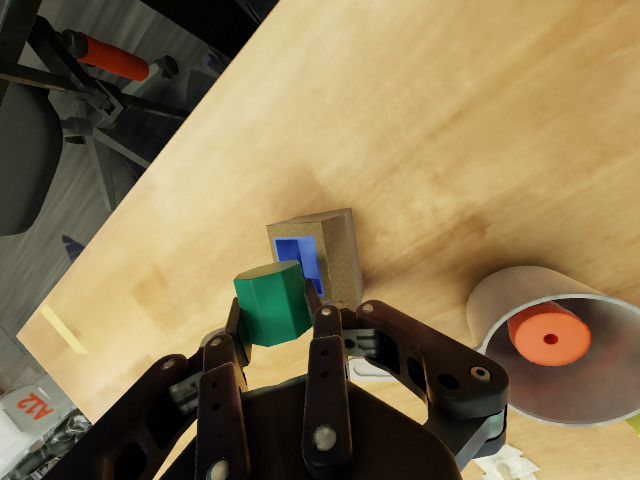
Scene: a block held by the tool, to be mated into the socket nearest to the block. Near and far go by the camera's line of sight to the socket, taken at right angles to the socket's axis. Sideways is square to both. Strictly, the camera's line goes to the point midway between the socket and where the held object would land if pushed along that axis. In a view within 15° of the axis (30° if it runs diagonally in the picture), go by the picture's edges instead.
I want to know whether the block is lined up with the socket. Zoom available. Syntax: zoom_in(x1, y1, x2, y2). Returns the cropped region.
zoom_in(150, 200, 350, 400)
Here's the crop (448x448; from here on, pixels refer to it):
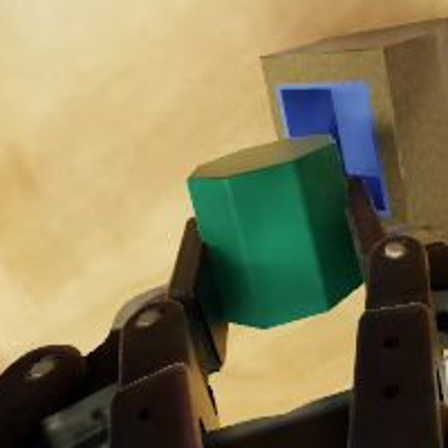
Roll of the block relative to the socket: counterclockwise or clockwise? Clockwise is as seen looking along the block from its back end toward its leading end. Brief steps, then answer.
Across its leading end, its midline runs from (311, 134) to (340, 257)
Matched to the socket, that would run from (315, 134) to (336, 257)
So it's rolled about 5° counterclockwise
=> counterclockwise
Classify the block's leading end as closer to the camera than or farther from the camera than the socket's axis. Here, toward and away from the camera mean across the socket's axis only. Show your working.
Leading end at (326, 196), socket at (329, 146)
Gap along the axis ≈ 15.9 mm
Pushed straight in, it lands at (363, 177)
Its miss has a component of 16.9 px closer to the camera
Scale that way ≈ 2.06 px/mm
Offset = 16.9 / 2.06 = 8.2 mm
=> closer
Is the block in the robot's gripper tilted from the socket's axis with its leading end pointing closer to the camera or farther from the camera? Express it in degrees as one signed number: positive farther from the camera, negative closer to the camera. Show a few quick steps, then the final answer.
Leading end at (326, 196)
30 mm back along its center line: (247, 240)
If it were straight, that would be at (241, 242)
The difference has a component of 6.0 px closer to the camera
At about 2.0 px/mm, that's 6.0 / 2.0 = 3.0 mm
Its back end leans asin(3.0 / 30) = 6° that way, so its leading end points farther from the camera
=> +6
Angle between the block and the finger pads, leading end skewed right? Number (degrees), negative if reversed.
+45
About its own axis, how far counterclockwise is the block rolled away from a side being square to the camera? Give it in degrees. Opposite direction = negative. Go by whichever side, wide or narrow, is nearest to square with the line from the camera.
-20
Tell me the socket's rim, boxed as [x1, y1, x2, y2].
[279, 87, 385, 211]
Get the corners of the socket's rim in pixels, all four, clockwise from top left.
(279, 88), (363, 87), (385, 211), (301, 195)
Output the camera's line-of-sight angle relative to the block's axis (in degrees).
47
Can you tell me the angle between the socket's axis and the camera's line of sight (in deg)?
51
